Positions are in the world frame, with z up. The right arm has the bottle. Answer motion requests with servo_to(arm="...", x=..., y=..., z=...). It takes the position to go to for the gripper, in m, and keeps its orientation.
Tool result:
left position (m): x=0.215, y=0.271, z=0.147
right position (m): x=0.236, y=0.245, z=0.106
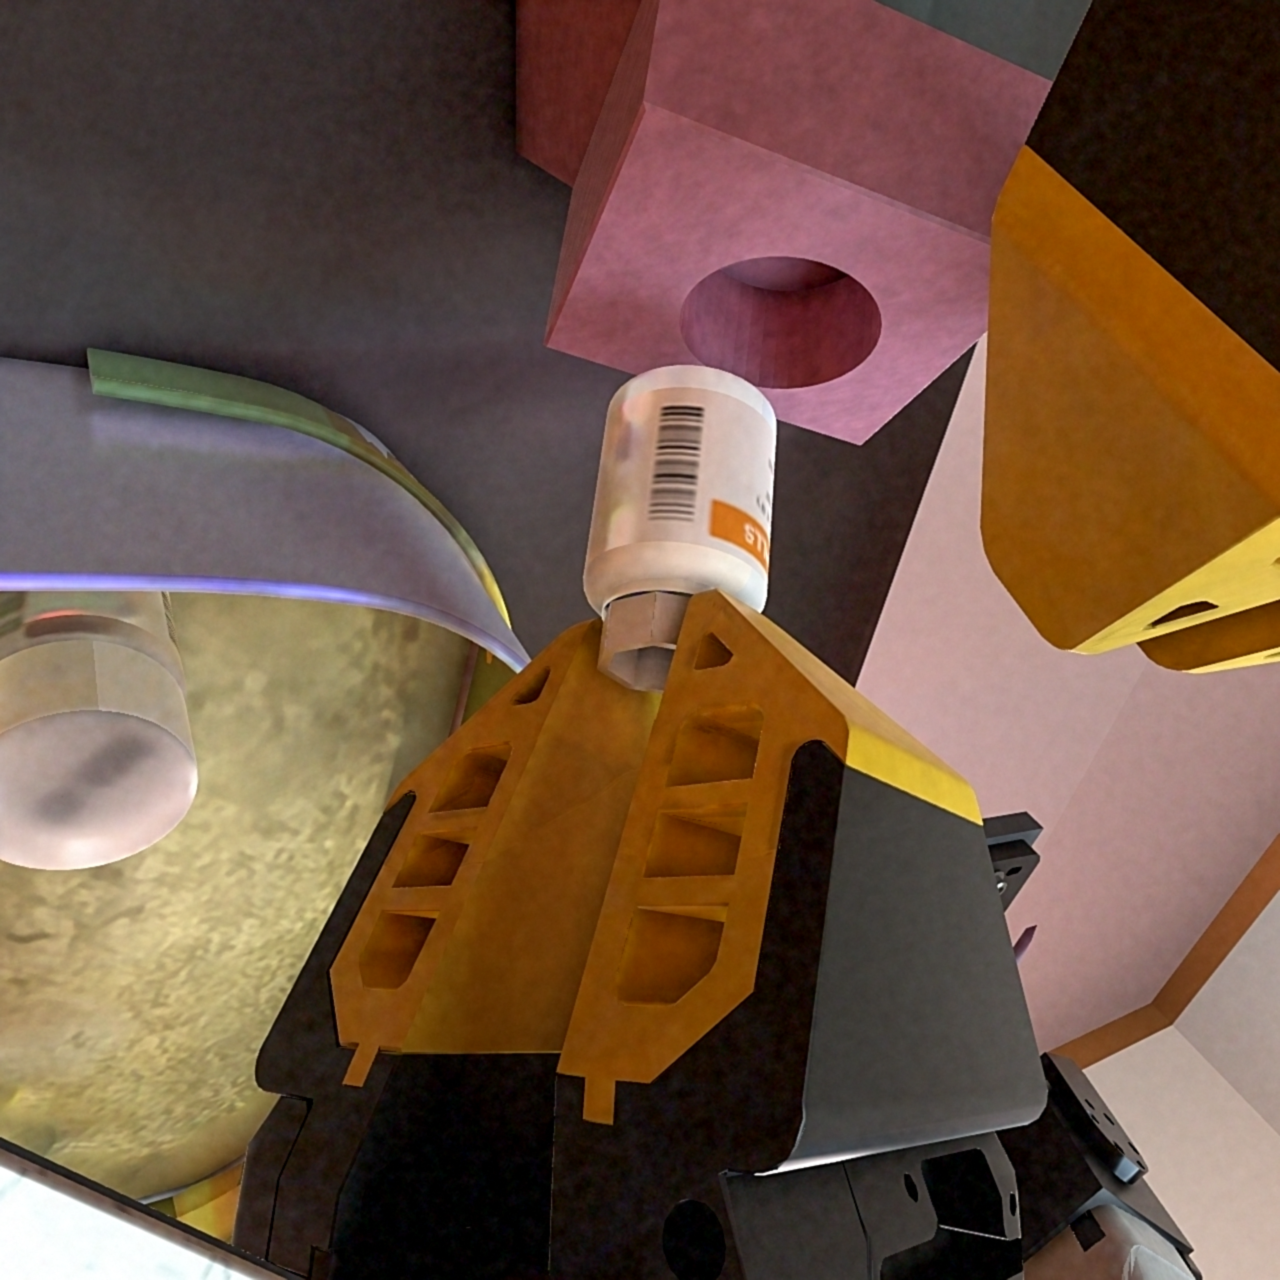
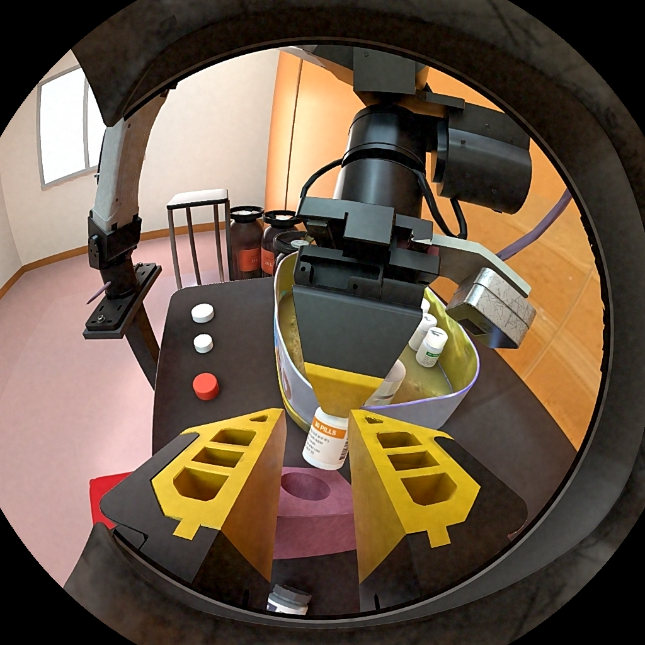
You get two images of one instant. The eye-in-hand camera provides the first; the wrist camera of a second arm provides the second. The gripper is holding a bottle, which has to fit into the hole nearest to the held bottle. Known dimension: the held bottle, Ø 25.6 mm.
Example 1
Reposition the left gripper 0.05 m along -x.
servo_to(arm="left", x=0.165, y=0.271, z=0.147)
